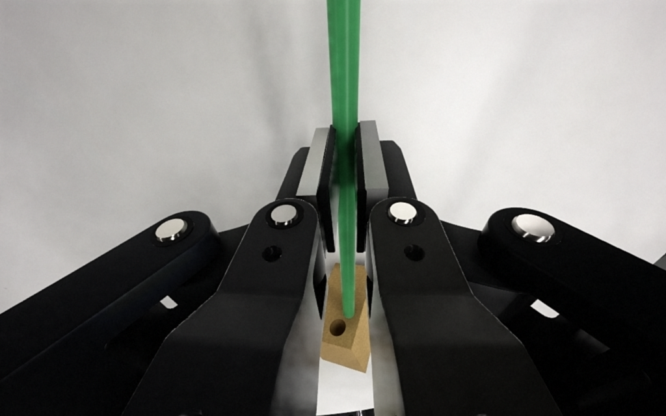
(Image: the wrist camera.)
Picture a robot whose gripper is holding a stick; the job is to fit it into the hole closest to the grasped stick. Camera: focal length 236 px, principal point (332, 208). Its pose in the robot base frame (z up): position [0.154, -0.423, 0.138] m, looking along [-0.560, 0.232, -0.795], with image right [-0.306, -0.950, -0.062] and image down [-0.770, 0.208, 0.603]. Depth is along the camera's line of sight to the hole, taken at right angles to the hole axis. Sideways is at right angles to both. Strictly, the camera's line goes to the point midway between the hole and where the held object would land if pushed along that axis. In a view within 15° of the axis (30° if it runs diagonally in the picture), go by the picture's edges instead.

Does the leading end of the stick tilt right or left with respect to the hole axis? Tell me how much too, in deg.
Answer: left, 11 deg
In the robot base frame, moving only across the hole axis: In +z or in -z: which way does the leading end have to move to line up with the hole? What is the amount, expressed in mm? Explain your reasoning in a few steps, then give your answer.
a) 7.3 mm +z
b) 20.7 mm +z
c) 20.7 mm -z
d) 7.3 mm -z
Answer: Move right ≈ -11.6 mm, along [0.00, -0.87, -0.49]
Move away from the camera ≈ -1.9 mm, along [0.00, 0.49, -0.87]
z: -11.6 × -0.49 + -1.9 × -0.87 = 7.3 mm
Answer: a
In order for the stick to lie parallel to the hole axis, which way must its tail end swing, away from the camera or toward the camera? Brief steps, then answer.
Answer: Leading end at (348, 312)
50 mm back along its center line: (348, 272)
If it were straight, that would be at (325, 267)
The difference has a component of 14.1 px toward the camera
At about 1.35 px/mm, that's 14.1 / 1.35 = 10.4 mm
Its tail end leans asin(10.4 / 50) = 12° that way, so its leading end points away from the camera
Answer: away
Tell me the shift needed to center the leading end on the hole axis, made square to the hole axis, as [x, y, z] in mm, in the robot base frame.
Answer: [0.0, 9.1, 7.3]
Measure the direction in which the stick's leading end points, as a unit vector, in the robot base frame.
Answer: [-0.96, 0.26, -0.09]
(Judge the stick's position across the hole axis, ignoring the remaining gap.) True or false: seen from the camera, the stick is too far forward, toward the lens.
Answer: False
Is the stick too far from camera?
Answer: Yes
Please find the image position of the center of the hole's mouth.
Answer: (337, 327)
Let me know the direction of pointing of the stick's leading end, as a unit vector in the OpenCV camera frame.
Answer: [0.05, 0.74, 0.67]
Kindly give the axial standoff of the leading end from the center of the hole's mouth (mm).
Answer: 4.6 mm
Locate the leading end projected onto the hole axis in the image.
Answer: (335, 324)
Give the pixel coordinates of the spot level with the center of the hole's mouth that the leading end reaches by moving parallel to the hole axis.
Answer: (350, 315)
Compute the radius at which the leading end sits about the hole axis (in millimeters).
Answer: 11.7 mm
